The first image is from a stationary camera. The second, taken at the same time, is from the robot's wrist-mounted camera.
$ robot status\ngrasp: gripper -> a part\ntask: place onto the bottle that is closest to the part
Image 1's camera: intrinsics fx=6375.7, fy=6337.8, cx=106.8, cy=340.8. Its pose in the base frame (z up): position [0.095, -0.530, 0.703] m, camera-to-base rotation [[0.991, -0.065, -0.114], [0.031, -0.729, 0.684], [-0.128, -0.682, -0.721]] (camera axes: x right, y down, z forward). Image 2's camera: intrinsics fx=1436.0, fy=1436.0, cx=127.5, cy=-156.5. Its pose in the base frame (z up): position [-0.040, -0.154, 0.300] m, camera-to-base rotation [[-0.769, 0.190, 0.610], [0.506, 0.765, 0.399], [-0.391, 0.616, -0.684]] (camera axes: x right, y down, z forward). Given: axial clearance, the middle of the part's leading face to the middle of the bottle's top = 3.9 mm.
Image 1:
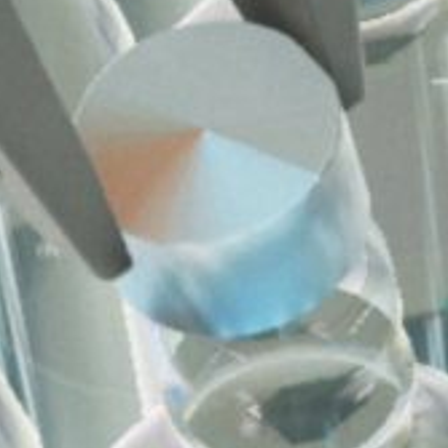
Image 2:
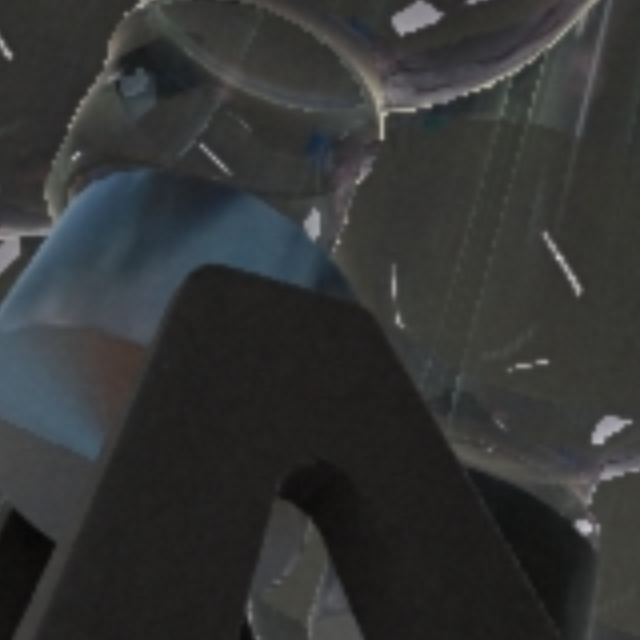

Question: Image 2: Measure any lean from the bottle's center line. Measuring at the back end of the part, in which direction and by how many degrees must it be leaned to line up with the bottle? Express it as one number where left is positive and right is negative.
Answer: -4°
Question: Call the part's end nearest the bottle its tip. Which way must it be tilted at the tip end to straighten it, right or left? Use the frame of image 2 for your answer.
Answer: left
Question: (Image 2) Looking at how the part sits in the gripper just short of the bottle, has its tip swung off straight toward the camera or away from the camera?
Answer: Its tip has swung 10° away from the camera.
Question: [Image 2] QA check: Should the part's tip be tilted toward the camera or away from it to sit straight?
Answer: The tip should be tilted 10° toward the camera.
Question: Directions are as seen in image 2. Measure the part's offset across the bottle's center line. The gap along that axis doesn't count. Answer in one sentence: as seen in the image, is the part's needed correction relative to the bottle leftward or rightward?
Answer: Its needed correction is leftward.
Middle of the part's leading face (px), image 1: (235, 223)
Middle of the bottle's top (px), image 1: (270, 268)
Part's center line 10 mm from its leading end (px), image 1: (216, 168)
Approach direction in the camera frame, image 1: [0.13, 0.68, 0.72]
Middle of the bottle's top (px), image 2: (175, 243)
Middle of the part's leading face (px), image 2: (207, 305)
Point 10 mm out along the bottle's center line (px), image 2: (129, 344)
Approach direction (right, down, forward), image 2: [0.39, -0.62, 0.68]
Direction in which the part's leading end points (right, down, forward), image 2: [0.41, -0.47, 0.78]
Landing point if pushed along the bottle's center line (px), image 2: (223, 266)
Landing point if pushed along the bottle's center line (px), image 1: (239, 250)
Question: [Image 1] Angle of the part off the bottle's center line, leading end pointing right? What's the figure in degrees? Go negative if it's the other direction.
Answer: 5
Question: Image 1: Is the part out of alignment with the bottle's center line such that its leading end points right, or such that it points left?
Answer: Right
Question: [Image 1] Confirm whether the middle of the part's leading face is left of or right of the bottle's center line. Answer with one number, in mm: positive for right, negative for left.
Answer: -2.9
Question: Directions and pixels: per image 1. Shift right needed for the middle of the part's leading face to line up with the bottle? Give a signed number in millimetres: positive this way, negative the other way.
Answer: 2.9
